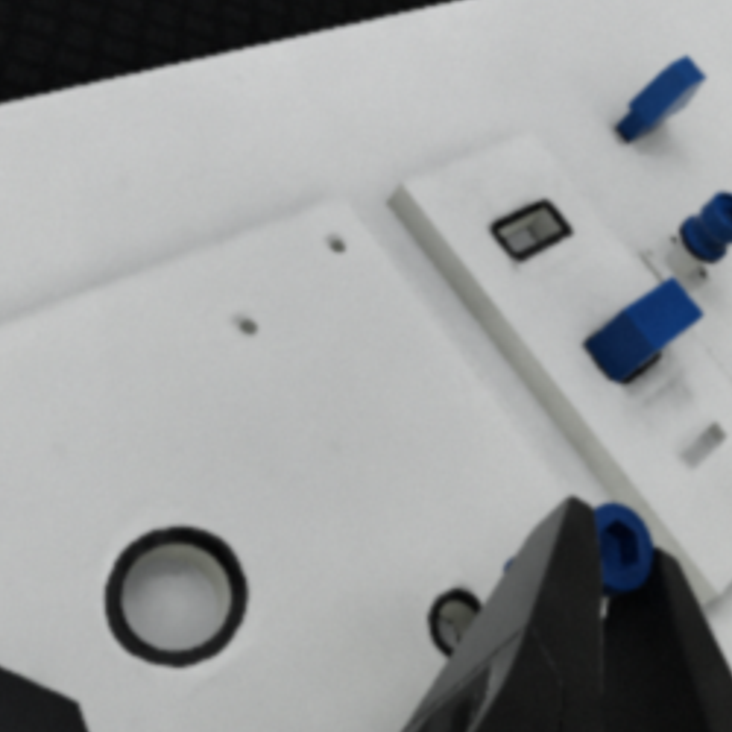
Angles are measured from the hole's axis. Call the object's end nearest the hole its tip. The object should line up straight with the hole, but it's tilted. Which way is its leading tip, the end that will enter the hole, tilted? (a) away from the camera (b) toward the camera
a
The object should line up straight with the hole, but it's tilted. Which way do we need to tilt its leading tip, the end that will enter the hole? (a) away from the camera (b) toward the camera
b
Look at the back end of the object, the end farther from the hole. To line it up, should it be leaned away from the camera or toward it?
Away
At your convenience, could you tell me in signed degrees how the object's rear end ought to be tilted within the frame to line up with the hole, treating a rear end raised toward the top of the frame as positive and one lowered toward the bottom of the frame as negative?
+7.9°
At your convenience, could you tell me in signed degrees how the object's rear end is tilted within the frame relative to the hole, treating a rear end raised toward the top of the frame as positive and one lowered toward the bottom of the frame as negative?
-7.9°
